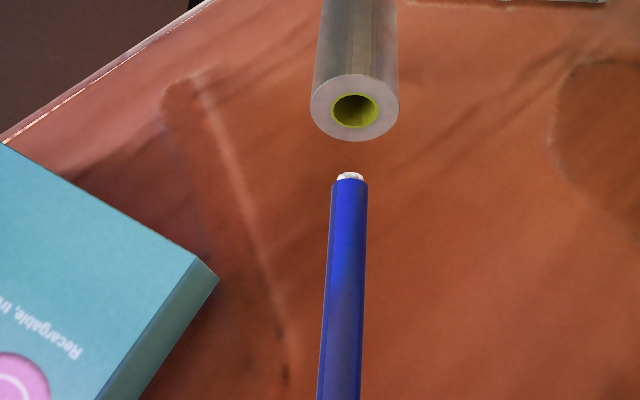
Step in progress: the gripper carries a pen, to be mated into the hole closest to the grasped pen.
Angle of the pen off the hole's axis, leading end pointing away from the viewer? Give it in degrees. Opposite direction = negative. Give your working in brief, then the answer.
Leading end at (350, 178)
30 mm back along its center line: (343, 291)
If it were straight, that would be at (345, 282)
The difference has a component of 10.3 px away from the viewer
At about 2.01 px/mm, that's 10.3 / 2.01 = 5.1 mm
Its rear end leans asin(5.1 / 30) = 10° that way, so its leading end points toward the viewer
Answer: -10
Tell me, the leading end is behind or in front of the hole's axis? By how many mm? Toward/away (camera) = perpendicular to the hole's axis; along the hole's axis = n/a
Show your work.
Leading end at (350, 178), hole at (354, 111)
Gap along the axis ≈ 33.2 mm
Pushed straight in, it lands at (354, 92)
Its miss has a component of 19.1 px toward the viewer
Scale that way ≈ 2.49 px/mm
Offset = 19.1 / 2.49 = 7.7 mm
Answer: In front, 7.7 mm
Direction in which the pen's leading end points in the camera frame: [0.08, -0.89, 0.45]
